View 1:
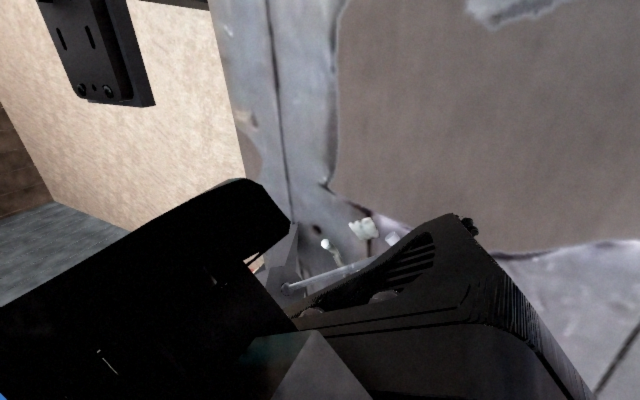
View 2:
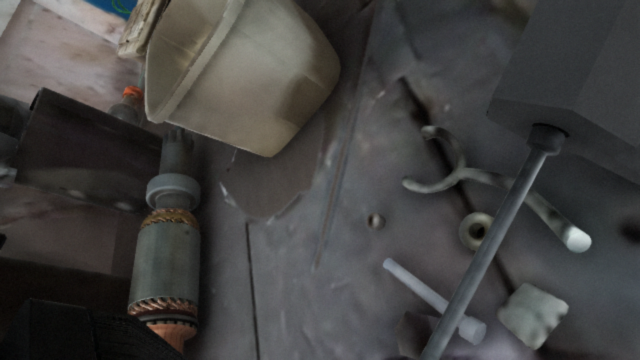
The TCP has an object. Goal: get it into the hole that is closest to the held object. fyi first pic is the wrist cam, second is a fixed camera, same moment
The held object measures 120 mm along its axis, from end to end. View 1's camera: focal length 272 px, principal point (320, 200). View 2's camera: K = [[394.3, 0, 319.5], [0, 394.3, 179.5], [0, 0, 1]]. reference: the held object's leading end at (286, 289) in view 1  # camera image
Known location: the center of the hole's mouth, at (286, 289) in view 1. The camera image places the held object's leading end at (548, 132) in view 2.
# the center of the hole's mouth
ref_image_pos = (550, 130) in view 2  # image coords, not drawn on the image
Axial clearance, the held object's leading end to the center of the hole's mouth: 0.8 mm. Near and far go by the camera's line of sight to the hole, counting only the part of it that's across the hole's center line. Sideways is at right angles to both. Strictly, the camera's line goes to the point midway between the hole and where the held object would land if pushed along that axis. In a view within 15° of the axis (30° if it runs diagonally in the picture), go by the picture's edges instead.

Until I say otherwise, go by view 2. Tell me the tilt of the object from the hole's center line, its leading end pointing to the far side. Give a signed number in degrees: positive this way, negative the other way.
6
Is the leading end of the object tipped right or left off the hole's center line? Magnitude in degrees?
1° right
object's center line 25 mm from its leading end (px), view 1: (308, 281)
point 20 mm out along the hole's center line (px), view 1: (305, 281)
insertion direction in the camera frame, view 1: [-0.67, 0.43, 0.61]
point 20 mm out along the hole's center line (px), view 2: (513, 205)
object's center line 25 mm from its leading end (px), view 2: (501, 224)
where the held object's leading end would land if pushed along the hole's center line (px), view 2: (550, 129)
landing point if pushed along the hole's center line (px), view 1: (285, 289)
